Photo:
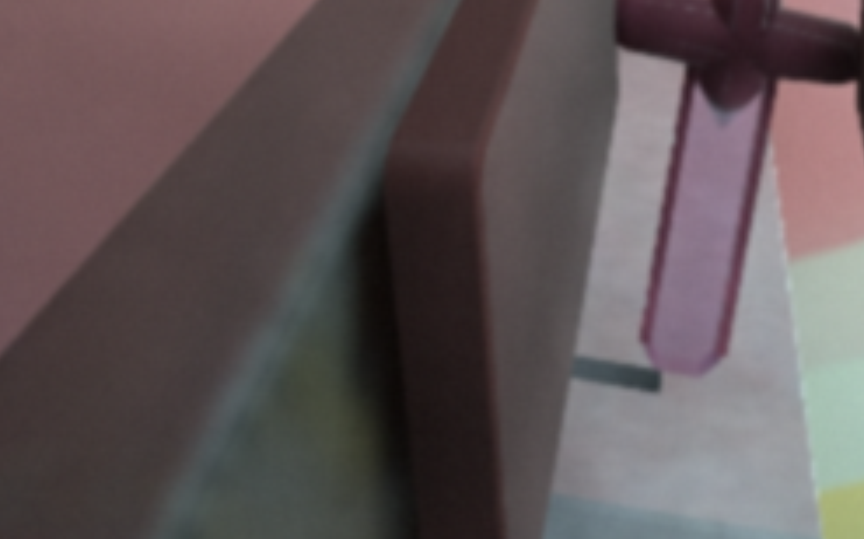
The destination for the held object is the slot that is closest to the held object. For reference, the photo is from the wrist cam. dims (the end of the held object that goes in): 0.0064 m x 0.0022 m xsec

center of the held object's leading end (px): (678, 365)
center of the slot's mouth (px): (616, 374)
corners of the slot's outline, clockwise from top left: (573, 354), (661, 370), (660, 393), (568, 377)
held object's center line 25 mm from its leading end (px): (736, 43)
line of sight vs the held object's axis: 56°
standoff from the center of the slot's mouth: 4.5 mm
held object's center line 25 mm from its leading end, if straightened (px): (740, 43)
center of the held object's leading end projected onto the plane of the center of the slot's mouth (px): (668, 419)
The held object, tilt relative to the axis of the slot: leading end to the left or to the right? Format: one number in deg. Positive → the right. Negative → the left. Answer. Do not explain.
1
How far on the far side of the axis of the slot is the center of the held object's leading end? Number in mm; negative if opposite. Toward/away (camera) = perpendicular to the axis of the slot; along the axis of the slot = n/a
-4.0
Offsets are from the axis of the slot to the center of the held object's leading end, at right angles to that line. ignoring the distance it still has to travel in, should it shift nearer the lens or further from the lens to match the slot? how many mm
further from the lens, 4.0 mm
